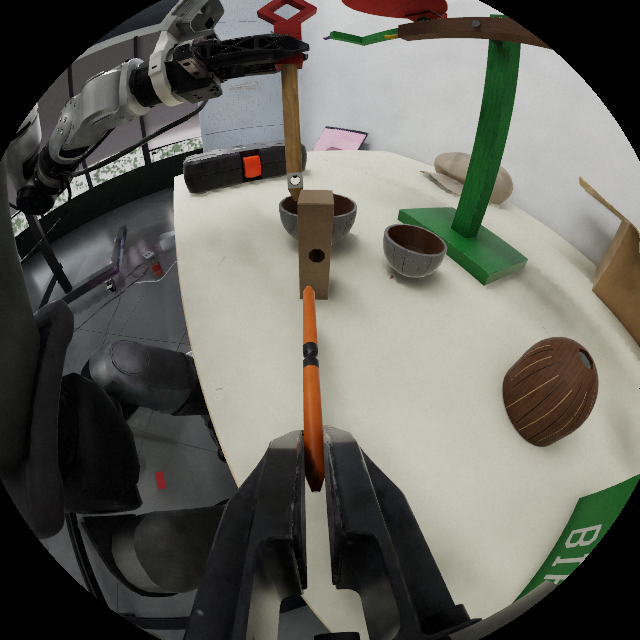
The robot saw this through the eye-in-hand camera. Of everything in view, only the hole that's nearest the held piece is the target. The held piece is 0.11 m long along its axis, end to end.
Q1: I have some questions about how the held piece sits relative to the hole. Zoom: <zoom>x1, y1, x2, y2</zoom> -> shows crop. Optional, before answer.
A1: <zoom>270, 220, 380, 330</zoom>
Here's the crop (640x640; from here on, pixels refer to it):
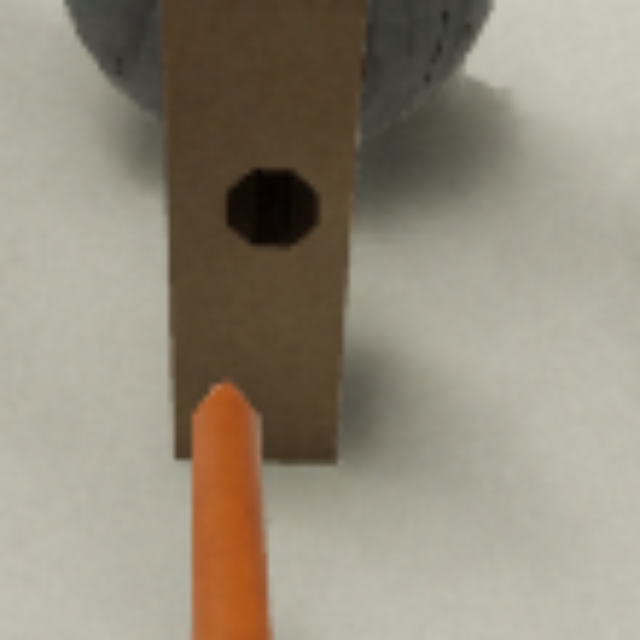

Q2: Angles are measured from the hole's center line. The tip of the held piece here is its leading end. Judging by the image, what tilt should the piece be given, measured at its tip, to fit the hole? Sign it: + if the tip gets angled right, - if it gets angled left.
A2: 3°

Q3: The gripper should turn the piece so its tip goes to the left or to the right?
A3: So the tip goes to the right.

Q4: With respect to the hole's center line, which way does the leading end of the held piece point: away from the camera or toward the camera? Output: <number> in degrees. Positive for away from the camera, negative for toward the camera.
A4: +7

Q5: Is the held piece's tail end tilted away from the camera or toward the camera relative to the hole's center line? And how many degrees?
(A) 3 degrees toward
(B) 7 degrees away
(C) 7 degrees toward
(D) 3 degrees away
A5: C

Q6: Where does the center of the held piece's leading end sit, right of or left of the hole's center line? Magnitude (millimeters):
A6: left, 4 mm

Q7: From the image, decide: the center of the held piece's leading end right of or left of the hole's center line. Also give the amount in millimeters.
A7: left, 4 mm

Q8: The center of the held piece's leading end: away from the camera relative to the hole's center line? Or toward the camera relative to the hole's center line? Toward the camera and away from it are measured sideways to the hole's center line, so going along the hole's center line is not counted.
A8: away
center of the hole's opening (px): (272, 209)
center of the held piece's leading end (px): (224, 392)
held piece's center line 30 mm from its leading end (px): (229, 582)
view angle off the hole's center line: 32 degrees
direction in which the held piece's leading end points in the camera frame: [-0.05, -0.65, 0.76]
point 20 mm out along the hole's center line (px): (268, 312)
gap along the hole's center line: 27 mm
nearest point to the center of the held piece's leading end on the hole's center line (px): (267, 354)
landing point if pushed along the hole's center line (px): (234, 245)
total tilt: 8 degrees
